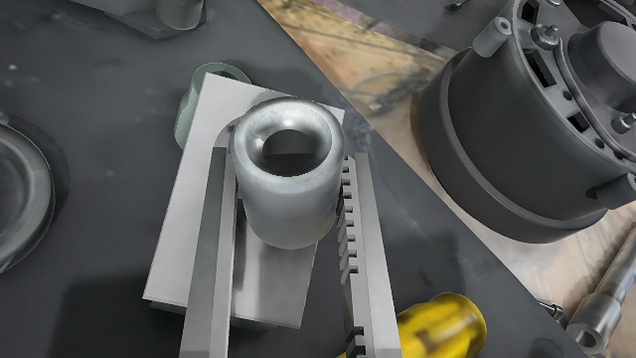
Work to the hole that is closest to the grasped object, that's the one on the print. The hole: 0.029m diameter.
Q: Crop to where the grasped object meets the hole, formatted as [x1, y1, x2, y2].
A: [120, 30, 410, 320]
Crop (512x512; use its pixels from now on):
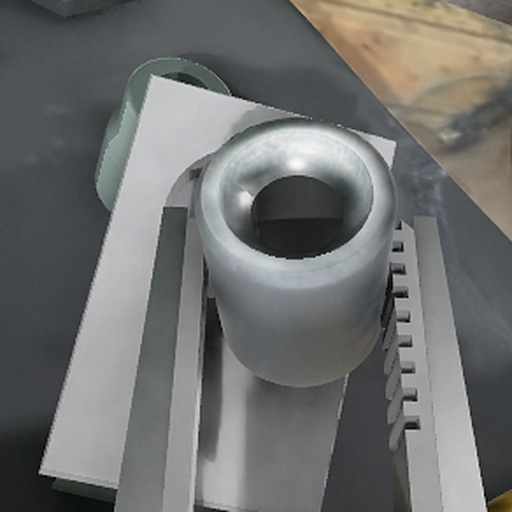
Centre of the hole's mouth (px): (244, 225)
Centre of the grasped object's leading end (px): (302, 311)
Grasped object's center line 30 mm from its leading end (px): (297, 211)
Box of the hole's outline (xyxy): [162, 147, 323, 304]
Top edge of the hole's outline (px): (246, 147)
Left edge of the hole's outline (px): (161, 221)
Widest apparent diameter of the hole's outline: 163 px
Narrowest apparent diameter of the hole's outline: 156 px
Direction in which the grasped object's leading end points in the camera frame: [-0.03, 0.50, 0.86]
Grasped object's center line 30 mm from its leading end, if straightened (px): (335, 283)
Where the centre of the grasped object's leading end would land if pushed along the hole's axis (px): (294, 318)
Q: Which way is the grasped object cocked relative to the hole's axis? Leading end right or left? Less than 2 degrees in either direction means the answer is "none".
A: Right
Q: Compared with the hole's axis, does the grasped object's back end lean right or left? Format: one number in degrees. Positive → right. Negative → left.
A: -9.4
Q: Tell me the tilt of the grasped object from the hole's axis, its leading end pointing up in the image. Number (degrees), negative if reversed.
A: -19.6
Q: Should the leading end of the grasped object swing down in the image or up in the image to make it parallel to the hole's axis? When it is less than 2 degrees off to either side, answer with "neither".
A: Up
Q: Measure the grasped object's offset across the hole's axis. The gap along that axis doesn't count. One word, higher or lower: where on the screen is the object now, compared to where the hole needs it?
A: lower
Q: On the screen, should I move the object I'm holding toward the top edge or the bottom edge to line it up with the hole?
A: top
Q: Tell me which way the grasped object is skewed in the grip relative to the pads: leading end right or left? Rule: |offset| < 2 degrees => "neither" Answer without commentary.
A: Right
